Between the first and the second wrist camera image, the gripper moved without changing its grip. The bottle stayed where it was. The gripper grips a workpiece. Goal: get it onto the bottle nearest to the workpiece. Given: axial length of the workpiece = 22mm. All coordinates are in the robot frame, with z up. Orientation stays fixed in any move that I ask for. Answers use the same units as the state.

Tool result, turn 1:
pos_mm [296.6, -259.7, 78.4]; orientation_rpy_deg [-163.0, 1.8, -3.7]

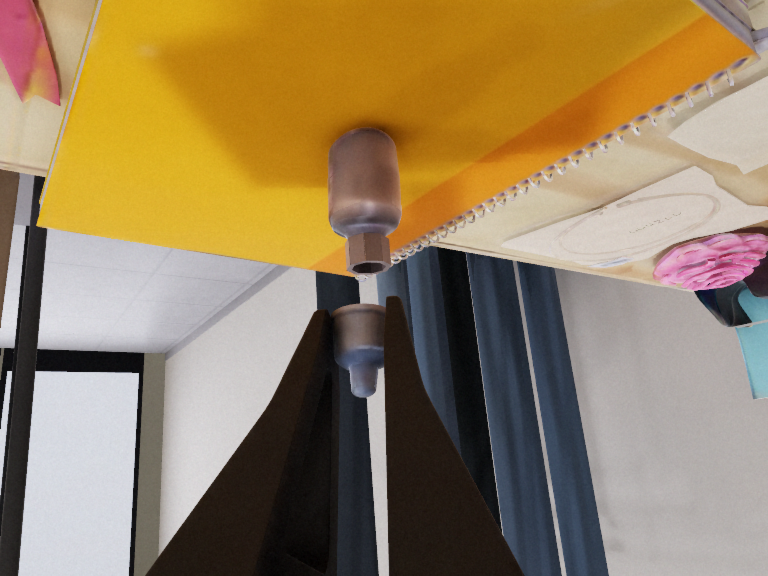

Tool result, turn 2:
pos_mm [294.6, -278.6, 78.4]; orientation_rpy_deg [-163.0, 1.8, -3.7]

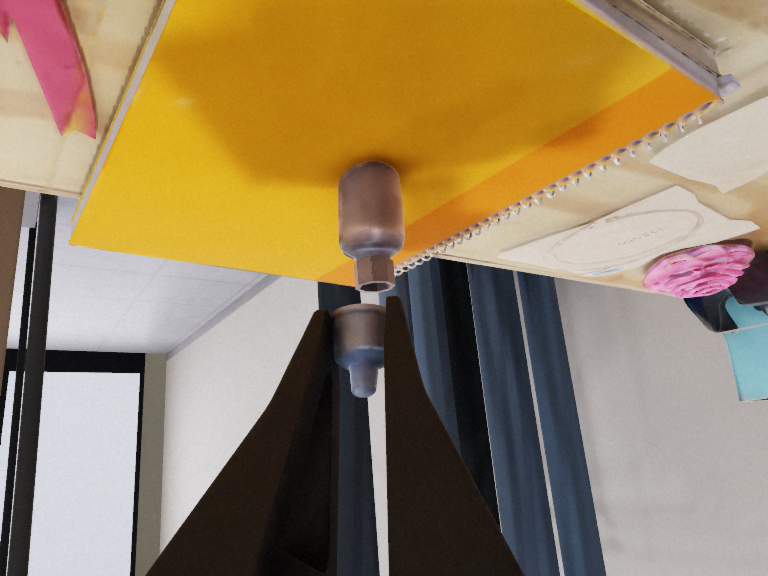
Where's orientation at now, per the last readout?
[-163.0, 1.8, -3.7]

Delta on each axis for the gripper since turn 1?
[-2.0, -18.9, 0.0]
